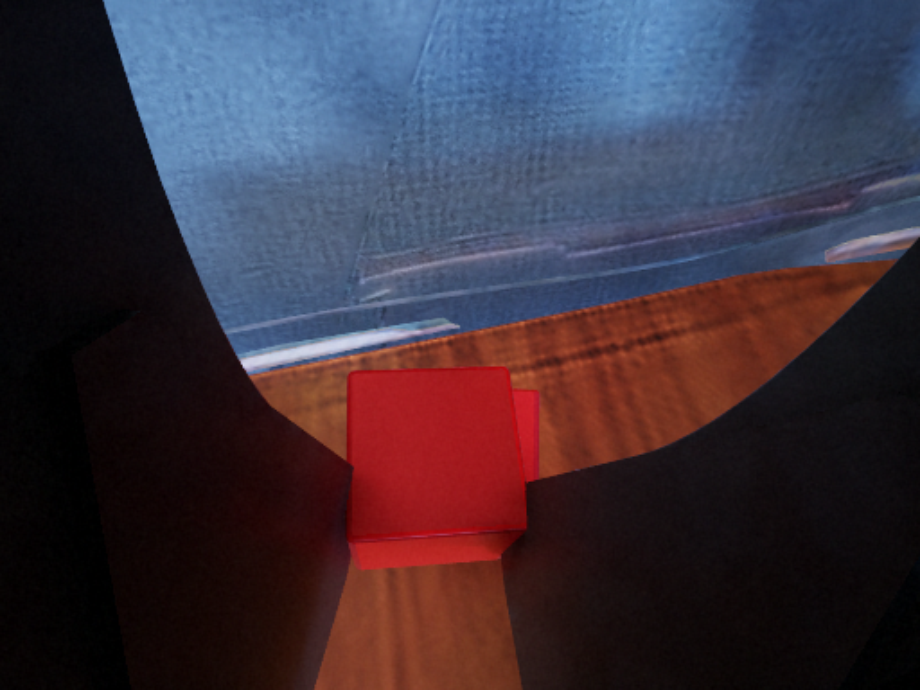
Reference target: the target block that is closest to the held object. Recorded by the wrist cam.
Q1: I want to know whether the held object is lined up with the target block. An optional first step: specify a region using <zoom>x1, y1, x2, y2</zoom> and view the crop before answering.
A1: <zoom>250, 260, 680, 690</zoom>
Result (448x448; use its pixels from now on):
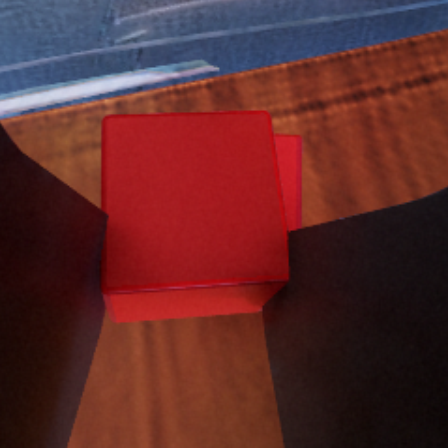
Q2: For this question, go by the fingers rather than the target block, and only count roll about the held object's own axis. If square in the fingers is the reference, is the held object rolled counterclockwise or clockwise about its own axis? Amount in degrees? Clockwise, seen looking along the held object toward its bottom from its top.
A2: counterclockwise, 9 deg
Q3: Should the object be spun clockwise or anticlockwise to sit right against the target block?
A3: clockwise
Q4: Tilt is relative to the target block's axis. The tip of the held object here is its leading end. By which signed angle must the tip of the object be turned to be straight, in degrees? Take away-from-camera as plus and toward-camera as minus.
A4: -5°
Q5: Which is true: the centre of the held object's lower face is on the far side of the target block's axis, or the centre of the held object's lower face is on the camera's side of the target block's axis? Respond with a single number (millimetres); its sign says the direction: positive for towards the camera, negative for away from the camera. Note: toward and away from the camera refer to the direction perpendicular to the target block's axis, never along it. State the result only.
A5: +15.8
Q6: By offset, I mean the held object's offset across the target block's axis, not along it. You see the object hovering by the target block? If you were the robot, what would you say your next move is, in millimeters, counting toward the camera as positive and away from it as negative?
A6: -15.8 mm
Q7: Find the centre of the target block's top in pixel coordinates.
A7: [240, 184]
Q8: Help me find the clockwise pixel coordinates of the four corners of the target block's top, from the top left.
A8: [187, 127], [303, 132], [302, 249], [172, 241]
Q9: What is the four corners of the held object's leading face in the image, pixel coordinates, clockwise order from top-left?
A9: [109, 175], [246, 169], [263, 312], [109, 324]
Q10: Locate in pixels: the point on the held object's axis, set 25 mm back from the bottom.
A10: [191, 200]
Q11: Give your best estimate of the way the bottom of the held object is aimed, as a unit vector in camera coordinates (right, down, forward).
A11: [-0.11, 0.49, 0.86]
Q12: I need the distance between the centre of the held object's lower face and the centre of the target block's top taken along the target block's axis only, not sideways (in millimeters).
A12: 14.1 mm
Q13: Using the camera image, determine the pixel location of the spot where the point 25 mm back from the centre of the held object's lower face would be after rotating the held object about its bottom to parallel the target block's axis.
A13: [166, 192]
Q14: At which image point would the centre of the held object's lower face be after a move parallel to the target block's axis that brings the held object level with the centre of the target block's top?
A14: [190, 261]
